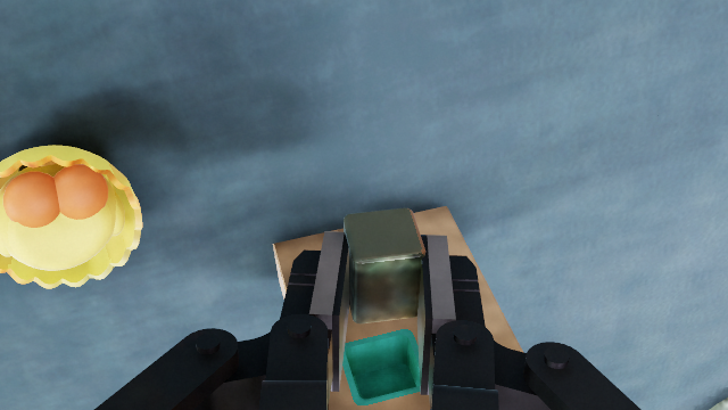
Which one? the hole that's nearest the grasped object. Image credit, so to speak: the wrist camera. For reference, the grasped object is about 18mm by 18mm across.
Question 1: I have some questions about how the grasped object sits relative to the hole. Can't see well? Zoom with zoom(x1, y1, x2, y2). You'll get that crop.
zoom(230, 150, 490, 410)
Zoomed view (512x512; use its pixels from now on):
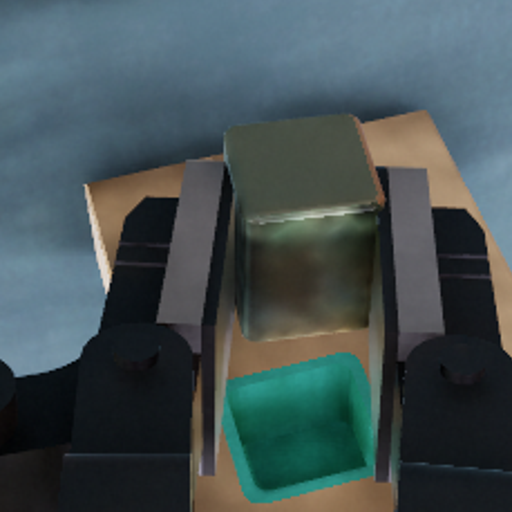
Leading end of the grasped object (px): (298, 289)
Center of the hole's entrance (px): (303, 425)
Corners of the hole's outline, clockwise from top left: (224, 390), (347, 361), (387, 461), (257, 494)
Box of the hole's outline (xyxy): [224, 361, 387, 494]
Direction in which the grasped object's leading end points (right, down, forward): [-0.01, 0.76, 0.65]
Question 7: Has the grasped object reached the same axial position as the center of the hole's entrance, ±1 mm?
No
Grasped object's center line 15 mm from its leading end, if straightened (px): (294, 209)
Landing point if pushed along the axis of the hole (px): (305, 422)
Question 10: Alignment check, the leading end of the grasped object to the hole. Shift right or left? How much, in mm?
0.3 mm left
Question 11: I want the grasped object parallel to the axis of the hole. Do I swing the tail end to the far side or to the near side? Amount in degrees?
1° to the near side
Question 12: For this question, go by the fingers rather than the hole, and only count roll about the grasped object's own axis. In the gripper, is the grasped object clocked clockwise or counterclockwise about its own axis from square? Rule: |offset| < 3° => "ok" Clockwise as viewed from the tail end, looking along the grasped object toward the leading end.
Counterclockwise
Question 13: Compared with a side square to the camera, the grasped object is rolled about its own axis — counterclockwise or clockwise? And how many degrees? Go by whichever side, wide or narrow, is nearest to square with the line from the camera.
12° counterclockwise
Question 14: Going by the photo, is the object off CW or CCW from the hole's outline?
It's off 5° CW.
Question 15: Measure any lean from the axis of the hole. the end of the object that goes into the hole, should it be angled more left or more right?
right
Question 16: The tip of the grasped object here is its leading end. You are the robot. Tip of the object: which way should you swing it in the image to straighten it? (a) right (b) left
a
